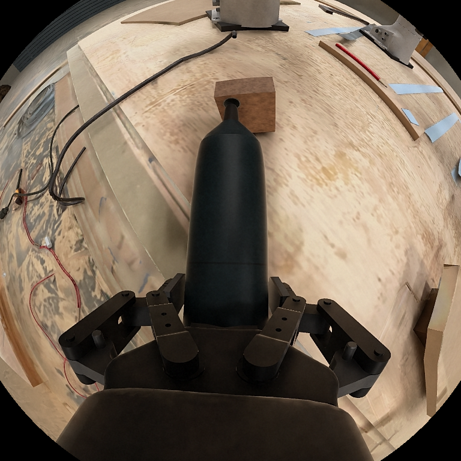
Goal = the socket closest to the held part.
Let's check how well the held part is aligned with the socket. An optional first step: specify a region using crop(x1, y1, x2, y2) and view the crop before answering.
crop(160, 60, 260, 160)
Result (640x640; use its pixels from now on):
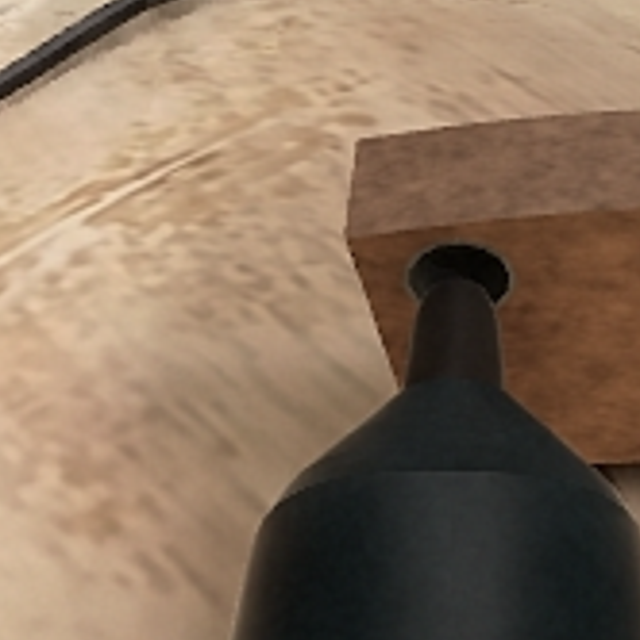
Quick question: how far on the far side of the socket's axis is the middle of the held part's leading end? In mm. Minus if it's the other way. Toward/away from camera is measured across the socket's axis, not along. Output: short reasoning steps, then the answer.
Leading end at (456, 302), socket at (459, 279)
Gap along the axis ≈ 3.4 mm
Pushed straight in, it lands at (457, 287)
Its miss has a component of 7.8 px further from the camera
Scale that way ≈ 4.64 px/mm
Offset = 7.8 / 4.64 = 1.7 mm
=> 1.7
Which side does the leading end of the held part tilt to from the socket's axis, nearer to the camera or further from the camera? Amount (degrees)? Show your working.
If it were straight, the held part would be seen about 43° from end-on
It's seen about 39° from end-on
Its rear end leans 43 - 39 = 4° nearer to the camera, so its leading end points further from the camera
=> Further, 4 degrees
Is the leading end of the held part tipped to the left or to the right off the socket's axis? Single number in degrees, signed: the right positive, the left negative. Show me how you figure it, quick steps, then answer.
Leading end at (456, 302)
50 mm back along its center line: (449, 545)
If it were straight, that would be at (447, 561)
The difference has a component of 0.9 px to the right
At about 7.97 px/mm, that's 0.9 / 7.97 = 0.1 mm
Its rear end leans asin(0.1 / 50) = 0° that way
=> 0
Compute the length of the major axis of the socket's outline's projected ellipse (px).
100 px
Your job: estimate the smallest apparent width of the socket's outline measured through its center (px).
69 px
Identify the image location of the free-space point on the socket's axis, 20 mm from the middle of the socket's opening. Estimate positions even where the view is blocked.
(456, 369)
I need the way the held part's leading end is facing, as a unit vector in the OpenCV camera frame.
[0.02, -0.97, 0.24]
